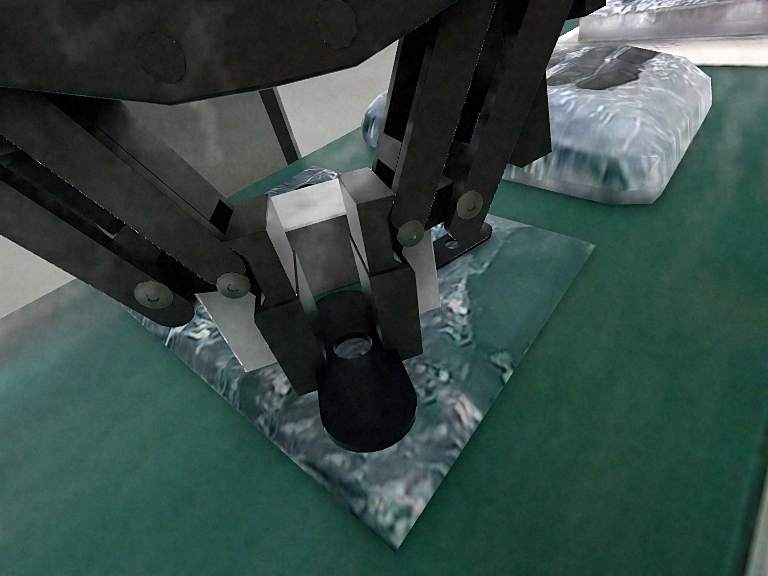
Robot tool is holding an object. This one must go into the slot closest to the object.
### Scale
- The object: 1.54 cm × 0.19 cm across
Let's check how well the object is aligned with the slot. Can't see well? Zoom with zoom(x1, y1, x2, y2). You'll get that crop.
zoom(190, 250, 470, 530)
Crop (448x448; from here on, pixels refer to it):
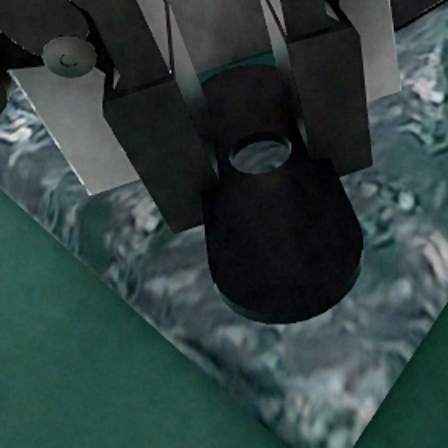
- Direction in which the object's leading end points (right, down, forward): [-0.26, -0.49, 0.83]
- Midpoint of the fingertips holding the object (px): [260, 150]
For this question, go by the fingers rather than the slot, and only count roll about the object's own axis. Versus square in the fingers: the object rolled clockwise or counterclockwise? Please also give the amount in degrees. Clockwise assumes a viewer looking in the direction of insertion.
Clockwise, 5 degrees
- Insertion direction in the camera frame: [-0.26, -0.49, 0.83]
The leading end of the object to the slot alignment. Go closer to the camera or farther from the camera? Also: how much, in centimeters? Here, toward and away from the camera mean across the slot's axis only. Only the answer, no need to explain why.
Farther, 0.2 cm
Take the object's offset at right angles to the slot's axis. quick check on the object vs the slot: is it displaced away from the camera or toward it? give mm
toward the camera, 2 mm
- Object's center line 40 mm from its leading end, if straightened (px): [297, 292]
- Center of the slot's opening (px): [244, 75]
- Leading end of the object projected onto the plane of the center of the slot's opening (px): [236, 67]
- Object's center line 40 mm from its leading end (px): [298, 289]
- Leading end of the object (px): [237, 70]
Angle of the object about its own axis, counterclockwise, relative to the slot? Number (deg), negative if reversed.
-6
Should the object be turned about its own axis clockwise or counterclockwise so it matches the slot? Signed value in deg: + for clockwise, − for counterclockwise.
-6
